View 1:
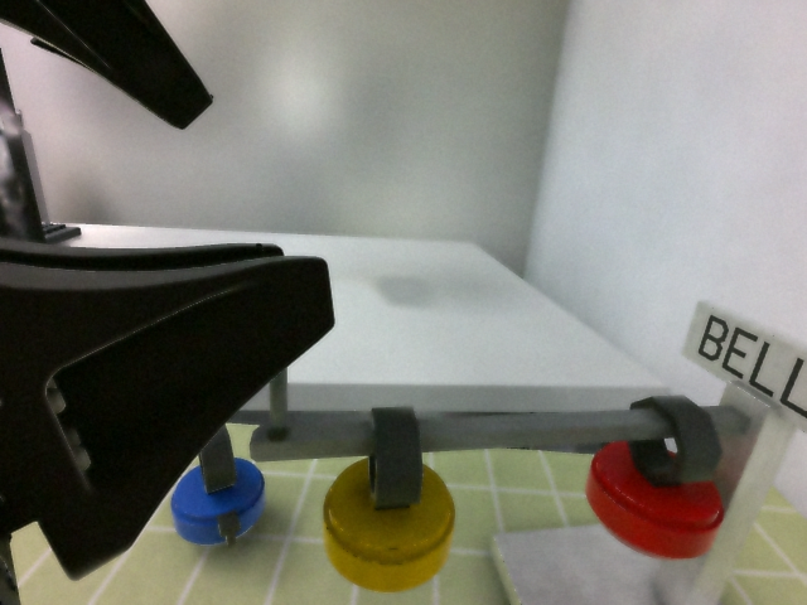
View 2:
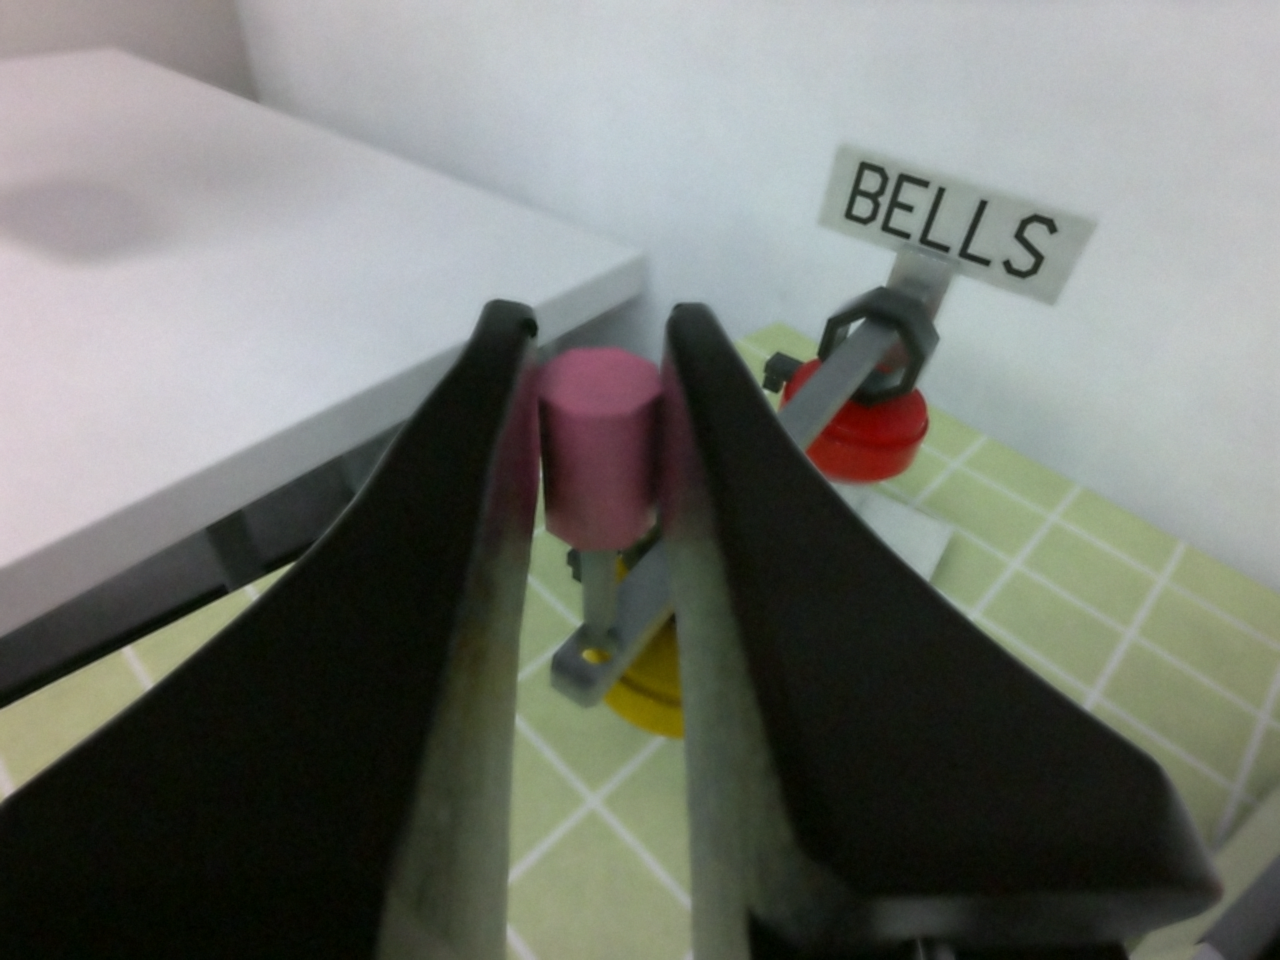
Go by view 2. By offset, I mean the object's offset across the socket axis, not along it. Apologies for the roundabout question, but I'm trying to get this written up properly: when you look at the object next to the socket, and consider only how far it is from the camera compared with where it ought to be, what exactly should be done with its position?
Move it closer to the camera
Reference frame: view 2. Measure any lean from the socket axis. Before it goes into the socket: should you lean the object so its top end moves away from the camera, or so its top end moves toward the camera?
toward
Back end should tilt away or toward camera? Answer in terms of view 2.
toward
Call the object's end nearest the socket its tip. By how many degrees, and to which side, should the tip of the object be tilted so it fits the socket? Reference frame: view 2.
4° to the left
